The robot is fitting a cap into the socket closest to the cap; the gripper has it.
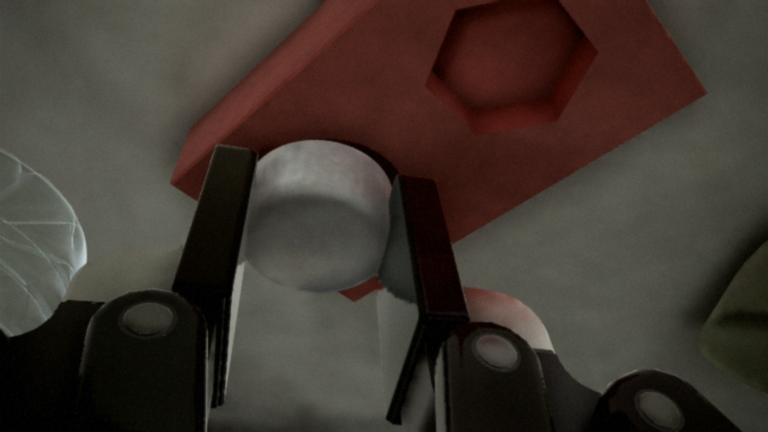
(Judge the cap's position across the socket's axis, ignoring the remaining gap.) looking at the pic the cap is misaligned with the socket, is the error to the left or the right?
to the left

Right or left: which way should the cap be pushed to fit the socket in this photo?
It should be pushed to the right.

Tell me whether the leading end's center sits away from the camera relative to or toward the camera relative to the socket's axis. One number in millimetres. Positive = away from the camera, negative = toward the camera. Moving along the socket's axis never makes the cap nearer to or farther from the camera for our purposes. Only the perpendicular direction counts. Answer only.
-4.3

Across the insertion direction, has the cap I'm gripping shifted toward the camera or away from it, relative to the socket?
It has shifted toward the camera.

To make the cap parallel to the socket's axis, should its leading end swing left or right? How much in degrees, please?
0°
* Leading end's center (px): (320, 197)
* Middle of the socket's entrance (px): (332, 197)
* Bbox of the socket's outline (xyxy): [259, 139, 405, 246]
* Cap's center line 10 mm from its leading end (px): (315, 236)
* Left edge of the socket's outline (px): (258, 189)
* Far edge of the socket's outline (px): (327, 246)
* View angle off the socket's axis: 43°
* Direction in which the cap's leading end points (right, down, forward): [0.01, -0.70, 0.72]
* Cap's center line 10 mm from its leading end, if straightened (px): (315, 236)
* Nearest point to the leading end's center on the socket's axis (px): (330, 215)
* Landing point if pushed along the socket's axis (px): (322, 179)
